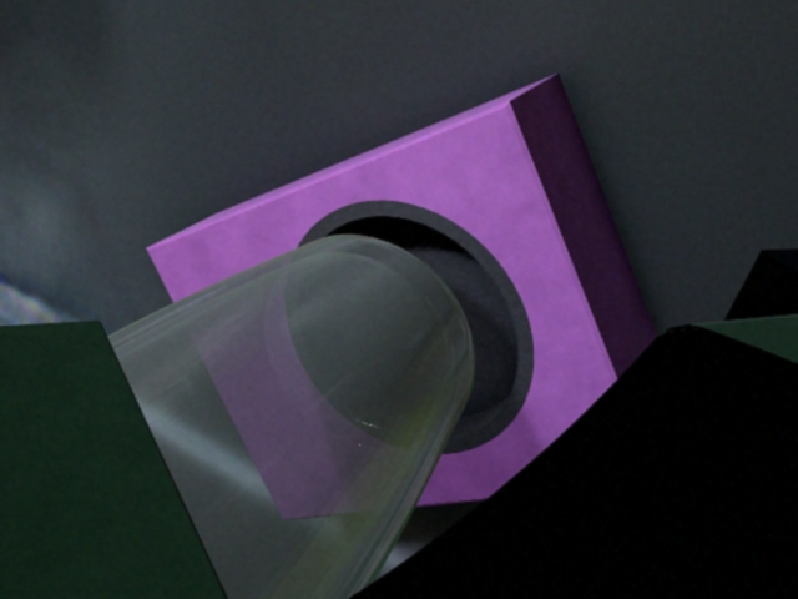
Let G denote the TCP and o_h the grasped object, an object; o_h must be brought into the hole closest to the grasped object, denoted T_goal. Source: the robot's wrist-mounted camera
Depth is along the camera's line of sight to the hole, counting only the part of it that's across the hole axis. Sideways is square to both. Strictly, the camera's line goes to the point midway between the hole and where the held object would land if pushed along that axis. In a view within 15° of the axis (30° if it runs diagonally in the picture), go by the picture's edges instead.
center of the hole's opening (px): (401, 334)
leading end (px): (373, 337)
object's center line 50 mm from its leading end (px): (254, 450)
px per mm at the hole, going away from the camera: 3.3
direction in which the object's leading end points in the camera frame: [0.43, -0.39, 0.81]
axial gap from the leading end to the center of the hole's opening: 3.4 mm
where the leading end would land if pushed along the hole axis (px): (380, 331)
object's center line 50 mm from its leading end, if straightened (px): (247, 448)

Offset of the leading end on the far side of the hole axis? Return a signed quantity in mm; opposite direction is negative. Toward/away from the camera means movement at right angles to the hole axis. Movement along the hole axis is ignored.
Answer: 4.3

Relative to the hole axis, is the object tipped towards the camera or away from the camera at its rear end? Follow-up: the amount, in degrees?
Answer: towards, 1 degree

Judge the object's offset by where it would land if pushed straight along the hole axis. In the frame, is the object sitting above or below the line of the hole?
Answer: Above

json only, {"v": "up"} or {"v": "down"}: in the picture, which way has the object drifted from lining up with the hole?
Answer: {"v": "up"}

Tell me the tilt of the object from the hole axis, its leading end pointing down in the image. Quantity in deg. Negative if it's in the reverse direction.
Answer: -1
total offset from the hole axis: 5.7 mm
